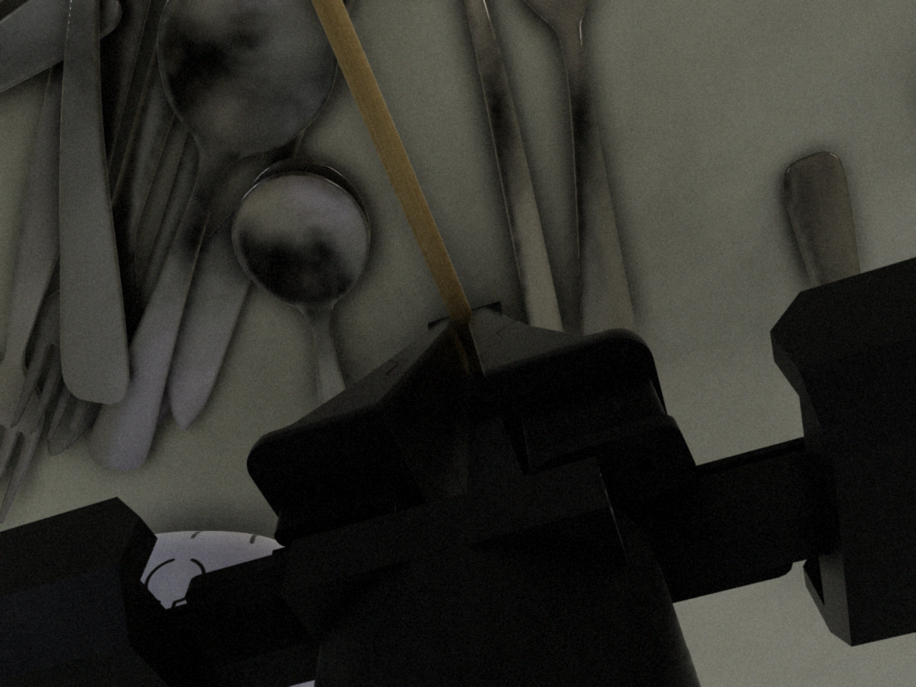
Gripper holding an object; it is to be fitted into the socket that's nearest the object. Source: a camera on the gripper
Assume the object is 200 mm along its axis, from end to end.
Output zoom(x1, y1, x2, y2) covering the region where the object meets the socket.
zoom(430, 290, 540, 400)
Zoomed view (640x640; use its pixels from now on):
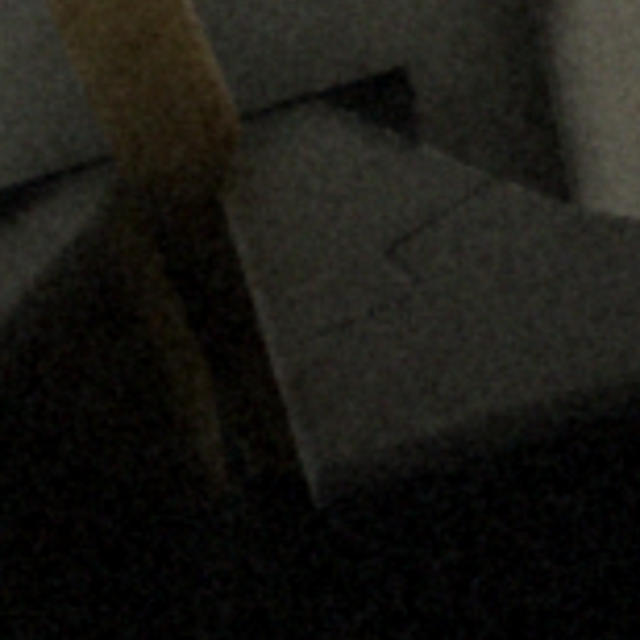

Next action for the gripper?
Tilt the object's rear end 6° away from the viewer, pivoting on its leading end. Move the object 1.7 mm toward the viewer. Then guide it straight in.
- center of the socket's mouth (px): [315, 463]
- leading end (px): [304, 436]
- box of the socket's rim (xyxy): [234, 396, 399, 533]
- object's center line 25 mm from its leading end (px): [137, 45]
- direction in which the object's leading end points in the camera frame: [0.32, 0.73, 0.60]
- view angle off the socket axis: 56°

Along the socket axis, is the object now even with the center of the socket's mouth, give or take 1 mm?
yes
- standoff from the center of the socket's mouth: 0.6 mm
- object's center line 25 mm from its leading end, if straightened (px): [143, 11]
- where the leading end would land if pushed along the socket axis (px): [308, 445]
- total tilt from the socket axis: 6°
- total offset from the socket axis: 1.7 mm
